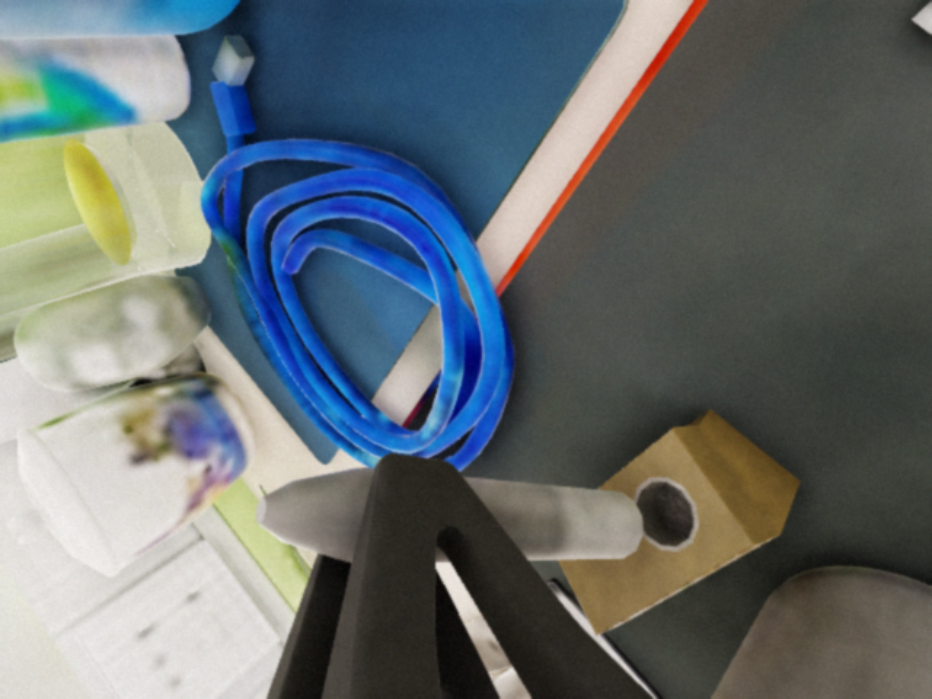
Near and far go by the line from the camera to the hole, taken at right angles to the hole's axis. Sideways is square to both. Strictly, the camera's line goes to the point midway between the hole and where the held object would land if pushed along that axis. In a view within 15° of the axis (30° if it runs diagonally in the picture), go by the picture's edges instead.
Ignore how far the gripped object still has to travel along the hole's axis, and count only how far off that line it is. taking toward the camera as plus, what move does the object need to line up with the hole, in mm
+2.4 mm
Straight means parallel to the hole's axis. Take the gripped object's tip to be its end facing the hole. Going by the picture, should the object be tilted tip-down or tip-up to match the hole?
tip-up
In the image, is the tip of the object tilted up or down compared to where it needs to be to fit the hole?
down
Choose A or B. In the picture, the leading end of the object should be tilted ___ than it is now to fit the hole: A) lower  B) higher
B
